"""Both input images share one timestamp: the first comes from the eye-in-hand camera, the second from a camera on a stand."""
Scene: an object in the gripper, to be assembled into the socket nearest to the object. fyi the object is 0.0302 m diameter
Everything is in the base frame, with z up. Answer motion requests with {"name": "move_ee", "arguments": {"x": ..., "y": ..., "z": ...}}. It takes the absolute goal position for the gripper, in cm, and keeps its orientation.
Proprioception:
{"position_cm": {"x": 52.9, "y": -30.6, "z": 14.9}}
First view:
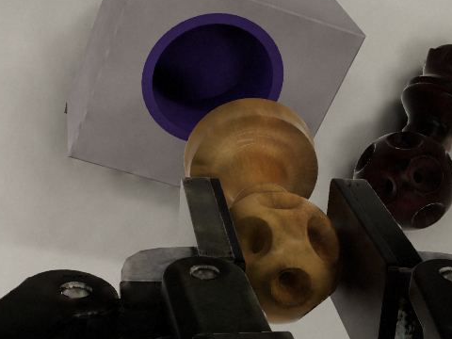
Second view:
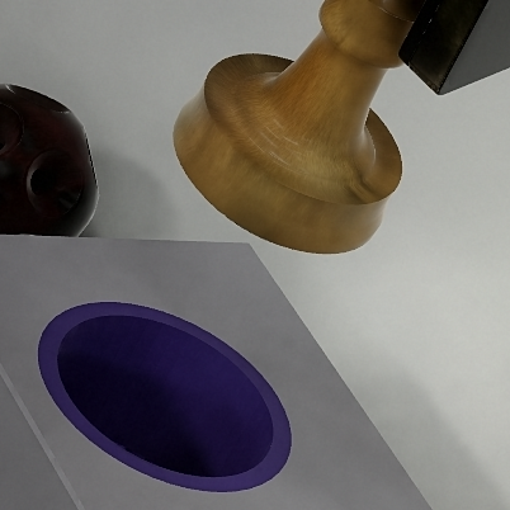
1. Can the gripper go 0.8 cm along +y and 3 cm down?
{"name": "move_ee", "arguments": {"x": 52.9, "y": -29.8, "z": 11.9}}
